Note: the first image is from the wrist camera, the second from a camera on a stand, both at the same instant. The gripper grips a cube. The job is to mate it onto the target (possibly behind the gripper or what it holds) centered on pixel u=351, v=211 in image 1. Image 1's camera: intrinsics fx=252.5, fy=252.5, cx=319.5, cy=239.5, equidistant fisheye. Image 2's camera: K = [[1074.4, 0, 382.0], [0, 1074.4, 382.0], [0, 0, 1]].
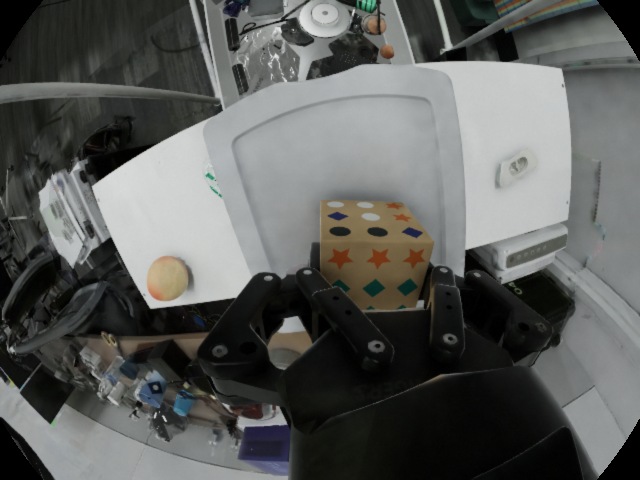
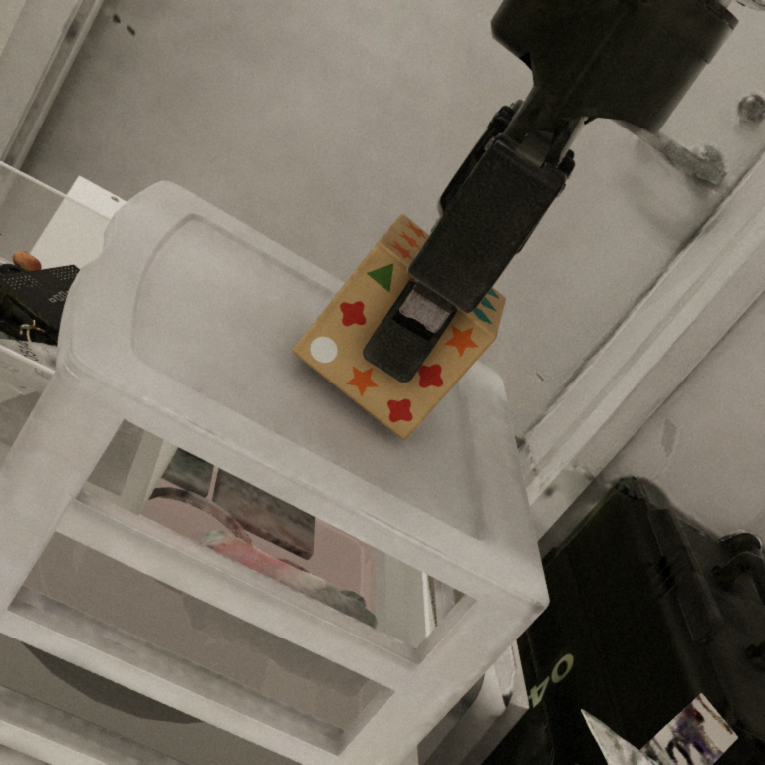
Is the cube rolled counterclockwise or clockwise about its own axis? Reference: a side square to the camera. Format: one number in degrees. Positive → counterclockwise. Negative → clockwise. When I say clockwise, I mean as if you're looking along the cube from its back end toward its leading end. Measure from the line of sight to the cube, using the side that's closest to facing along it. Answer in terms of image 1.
-20

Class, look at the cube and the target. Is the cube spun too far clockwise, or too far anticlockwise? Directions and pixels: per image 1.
clockwise

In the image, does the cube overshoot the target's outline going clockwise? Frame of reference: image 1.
Yes.

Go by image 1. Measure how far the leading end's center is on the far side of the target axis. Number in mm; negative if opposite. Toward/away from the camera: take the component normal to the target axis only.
19.5

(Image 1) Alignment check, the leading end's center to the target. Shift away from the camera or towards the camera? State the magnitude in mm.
19.5 mm towards

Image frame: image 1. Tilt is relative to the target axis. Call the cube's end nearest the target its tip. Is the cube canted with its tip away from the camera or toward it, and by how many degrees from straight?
Tip toward the camera, 5°

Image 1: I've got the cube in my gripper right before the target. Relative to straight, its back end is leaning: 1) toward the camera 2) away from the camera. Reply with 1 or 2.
2

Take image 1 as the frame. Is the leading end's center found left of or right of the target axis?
right
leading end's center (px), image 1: [359, 237]
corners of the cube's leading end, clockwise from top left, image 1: [320, 199], [403, 201], [391, 269], [319, 269]
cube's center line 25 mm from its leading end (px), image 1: [364, 255]
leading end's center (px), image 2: [361, 374]
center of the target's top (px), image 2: [316, 361]
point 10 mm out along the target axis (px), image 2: [329, 343]
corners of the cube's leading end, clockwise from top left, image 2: [322, 312], [423, 393], [404, 442], [290, 352]
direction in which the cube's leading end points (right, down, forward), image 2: [-0.60, 0.71, 0.36]
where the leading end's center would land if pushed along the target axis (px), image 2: [356, 380]
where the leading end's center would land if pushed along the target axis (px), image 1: [359, 235]

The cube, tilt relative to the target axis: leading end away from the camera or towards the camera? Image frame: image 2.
towards
